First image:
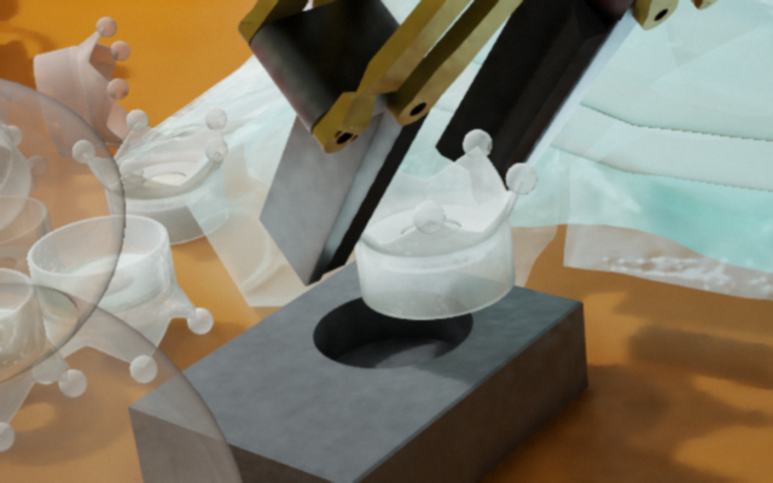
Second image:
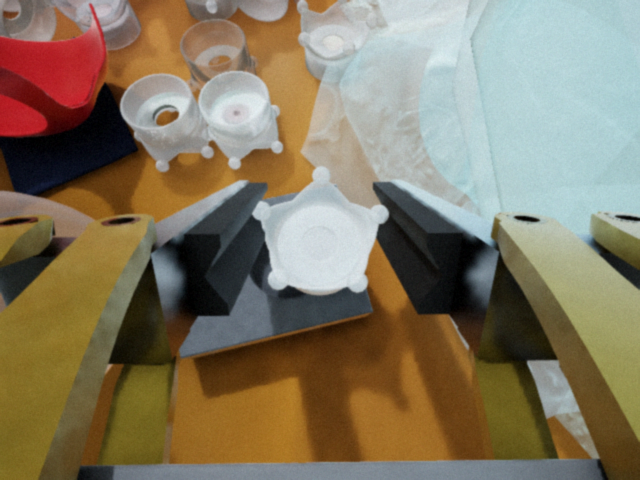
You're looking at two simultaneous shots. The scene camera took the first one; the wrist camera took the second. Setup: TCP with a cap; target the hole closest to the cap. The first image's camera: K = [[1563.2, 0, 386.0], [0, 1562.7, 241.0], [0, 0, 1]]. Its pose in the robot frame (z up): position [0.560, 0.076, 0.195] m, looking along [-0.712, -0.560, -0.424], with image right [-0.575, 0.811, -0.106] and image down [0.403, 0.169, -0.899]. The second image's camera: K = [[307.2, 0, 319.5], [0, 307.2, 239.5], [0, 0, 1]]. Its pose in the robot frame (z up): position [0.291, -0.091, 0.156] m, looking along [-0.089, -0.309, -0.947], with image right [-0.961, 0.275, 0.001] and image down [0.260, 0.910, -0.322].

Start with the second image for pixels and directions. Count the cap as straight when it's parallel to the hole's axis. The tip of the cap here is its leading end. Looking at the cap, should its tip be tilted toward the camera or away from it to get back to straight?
away

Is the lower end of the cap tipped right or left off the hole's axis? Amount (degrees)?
0 degrees
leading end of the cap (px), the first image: (438, 284)
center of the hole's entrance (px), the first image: (392, 327)
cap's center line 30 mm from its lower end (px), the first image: (424, 173)
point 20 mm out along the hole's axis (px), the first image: (384, 254)
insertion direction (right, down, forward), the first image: [0.11, 0.90, 0.42]
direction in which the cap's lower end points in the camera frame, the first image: [0.12, 0.91, 0.40]
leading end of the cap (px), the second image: (319, 253)
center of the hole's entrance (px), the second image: (287, 257)
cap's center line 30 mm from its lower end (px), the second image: (319, 228)
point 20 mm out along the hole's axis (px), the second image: (282, 244)
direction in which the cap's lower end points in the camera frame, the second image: [0.00, 0.35, 0.94]
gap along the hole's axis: 6 mm
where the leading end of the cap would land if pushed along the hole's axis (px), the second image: (319, 257)
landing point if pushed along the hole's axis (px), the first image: (440, 304)

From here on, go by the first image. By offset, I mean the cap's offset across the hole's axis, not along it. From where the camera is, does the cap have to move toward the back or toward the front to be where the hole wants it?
front

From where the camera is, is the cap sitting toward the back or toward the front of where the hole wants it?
back
